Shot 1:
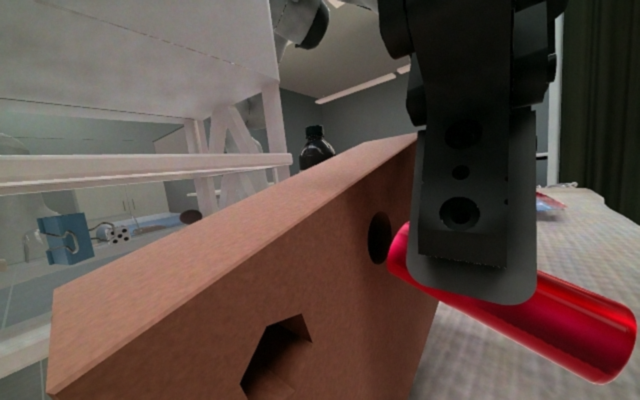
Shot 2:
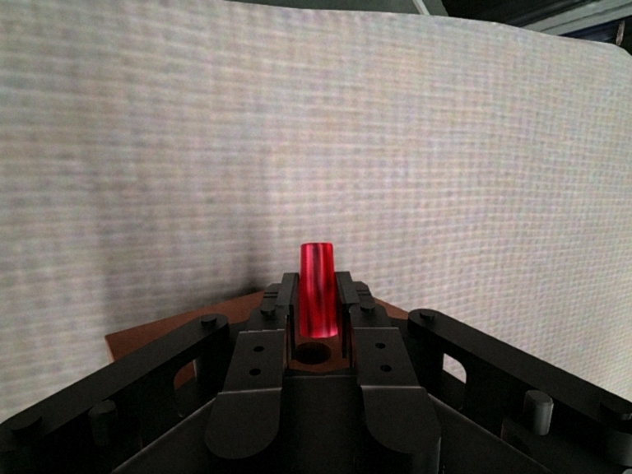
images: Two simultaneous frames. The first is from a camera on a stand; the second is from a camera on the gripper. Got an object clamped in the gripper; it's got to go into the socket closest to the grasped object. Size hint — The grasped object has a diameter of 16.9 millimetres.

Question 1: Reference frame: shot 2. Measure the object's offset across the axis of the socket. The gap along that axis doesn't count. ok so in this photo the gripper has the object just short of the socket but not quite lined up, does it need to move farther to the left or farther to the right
farther to the left
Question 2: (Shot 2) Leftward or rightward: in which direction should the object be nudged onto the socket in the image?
Leftward
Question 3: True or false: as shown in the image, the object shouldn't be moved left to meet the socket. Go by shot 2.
False
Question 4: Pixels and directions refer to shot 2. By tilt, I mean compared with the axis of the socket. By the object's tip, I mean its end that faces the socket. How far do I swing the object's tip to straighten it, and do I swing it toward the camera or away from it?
18°, away from the camera
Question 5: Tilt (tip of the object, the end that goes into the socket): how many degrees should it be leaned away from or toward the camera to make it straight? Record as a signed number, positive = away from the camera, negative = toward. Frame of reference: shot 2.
18°
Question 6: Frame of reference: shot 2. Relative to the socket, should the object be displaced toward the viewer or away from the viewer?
Toward the viewer
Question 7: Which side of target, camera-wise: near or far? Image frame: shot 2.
Far.
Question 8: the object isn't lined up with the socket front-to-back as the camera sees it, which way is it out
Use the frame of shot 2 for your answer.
back, away from the camera
